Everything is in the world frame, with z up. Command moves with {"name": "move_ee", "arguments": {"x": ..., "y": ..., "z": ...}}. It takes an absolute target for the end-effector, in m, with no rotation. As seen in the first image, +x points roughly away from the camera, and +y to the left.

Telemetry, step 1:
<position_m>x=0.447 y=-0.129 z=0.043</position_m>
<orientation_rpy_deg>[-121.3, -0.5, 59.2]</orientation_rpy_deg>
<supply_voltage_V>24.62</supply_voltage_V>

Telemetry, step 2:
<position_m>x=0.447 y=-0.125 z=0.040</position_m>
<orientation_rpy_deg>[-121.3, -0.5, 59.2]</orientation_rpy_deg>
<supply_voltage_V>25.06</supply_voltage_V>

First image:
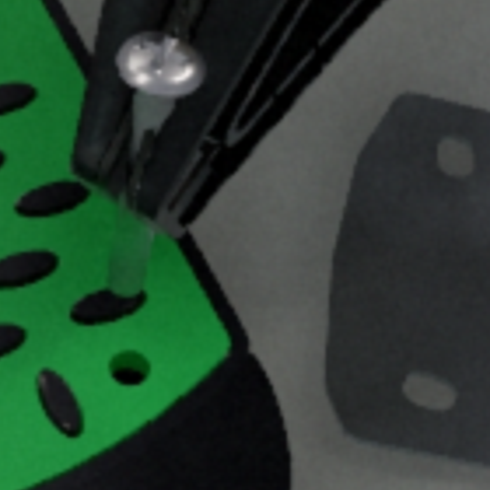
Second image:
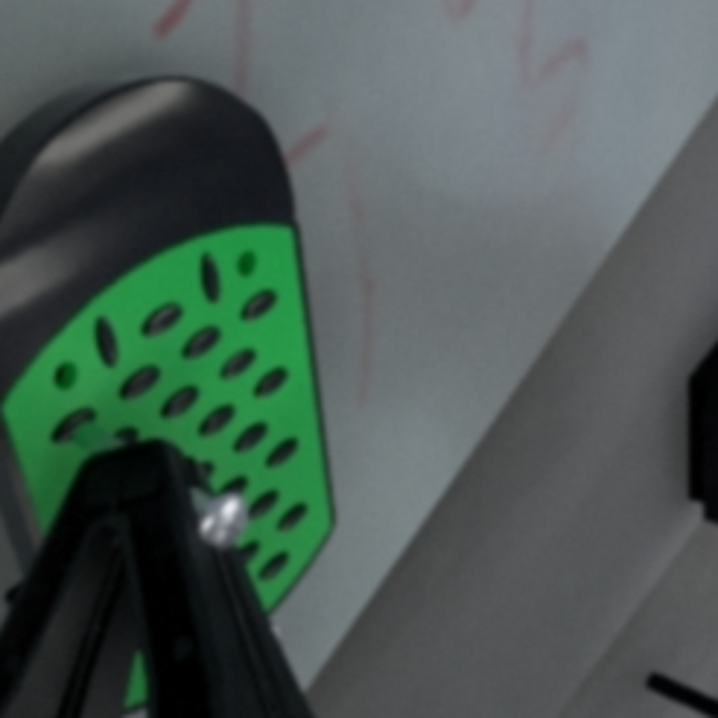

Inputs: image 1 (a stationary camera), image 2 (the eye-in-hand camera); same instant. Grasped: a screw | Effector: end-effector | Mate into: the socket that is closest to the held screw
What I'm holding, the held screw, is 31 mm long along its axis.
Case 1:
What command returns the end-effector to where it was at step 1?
{"name": "move_ee", "arguments": {"x": 0.447, "y": -0.129, "z": 0.043}}
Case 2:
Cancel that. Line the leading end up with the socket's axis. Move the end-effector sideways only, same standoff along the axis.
{"name": "move_ee", "arguments": {"x": 0.440, "y": -0.125, "z": 0.040}}
